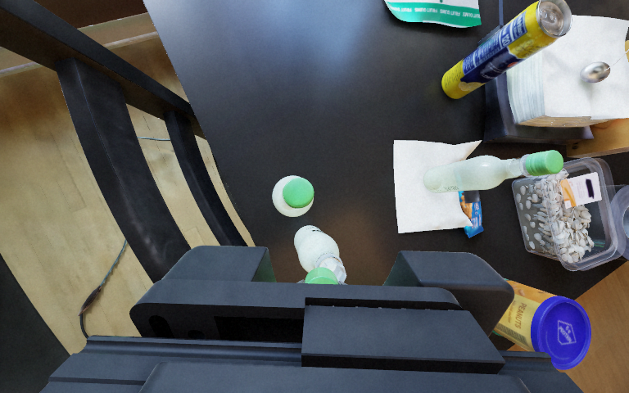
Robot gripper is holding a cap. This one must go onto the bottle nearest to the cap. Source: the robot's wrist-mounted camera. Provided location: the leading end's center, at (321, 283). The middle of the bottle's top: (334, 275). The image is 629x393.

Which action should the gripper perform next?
Tilt the cap's rear end 10° to the right, pivoting on its leading end. Move the cap 13.2 mm to the right and 2.5 mm toward the top of the picture. Then guide it straight on.
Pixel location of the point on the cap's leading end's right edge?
(337, 283)
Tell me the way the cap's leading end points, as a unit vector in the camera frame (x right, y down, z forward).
[0.01, 0.01, 1.00]
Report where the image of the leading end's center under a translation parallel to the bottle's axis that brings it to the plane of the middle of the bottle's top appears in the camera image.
(319, 279)
